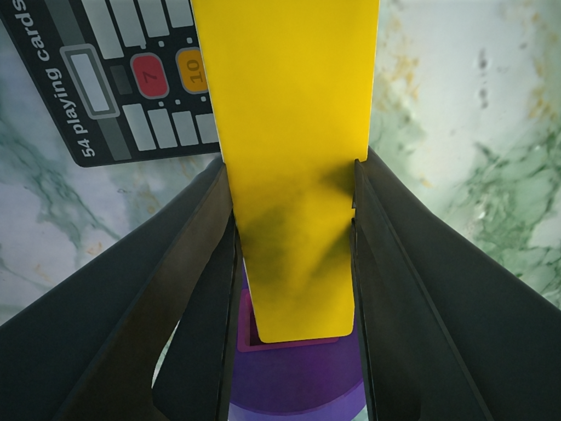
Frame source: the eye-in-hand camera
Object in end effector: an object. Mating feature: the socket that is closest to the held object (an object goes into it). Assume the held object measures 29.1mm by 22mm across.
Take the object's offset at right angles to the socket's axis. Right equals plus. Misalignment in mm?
6 mm
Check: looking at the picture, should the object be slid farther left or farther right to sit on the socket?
Farther left
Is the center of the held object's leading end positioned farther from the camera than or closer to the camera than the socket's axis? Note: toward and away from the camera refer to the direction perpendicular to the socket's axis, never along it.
Closer
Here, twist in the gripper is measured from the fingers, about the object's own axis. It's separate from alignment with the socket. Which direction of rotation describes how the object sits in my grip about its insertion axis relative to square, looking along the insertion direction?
Counterclockwise
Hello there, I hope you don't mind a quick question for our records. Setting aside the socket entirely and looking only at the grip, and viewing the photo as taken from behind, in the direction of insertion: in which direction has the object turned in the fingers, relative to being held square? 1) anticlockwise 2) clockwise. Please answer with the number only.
1
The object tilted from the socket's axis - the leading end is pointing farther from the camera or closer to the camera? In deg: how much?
Farther, 1 degree
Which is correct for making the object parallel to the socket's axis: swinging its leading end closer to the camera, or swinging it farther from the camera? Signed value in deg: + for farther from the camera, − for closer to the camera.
-1
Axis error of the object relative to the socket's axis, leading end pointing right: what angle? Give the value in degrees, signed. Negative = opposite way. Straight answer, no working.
-1
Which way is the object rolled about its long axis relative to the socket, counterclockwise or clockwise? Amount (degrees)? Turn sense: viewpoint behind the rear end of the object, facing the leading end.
0 degrees
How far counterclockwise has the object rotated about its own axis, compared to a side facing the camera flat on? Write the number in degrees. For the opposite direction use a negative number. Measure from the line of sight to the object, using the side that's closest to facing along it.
+3
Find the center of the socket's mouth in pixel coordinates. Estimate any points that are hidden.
[285, 313]
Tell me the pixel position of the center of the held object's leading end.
[303, 311]
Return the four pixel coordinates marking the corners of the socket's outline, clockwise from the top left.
[245, 292], [322, 284], [331, 337], [244, 346]
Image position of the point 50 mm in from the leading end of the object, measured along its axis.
[295, 193]
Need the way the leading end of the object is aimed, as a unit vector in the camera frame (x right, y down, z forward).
[0.08, 0.76, 0.65]
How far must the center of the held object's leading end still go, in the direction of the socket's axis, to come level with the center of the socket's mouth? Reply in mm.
18 mm
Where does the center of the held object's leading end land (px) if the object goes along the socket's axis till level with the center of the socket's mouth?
[306, 342]
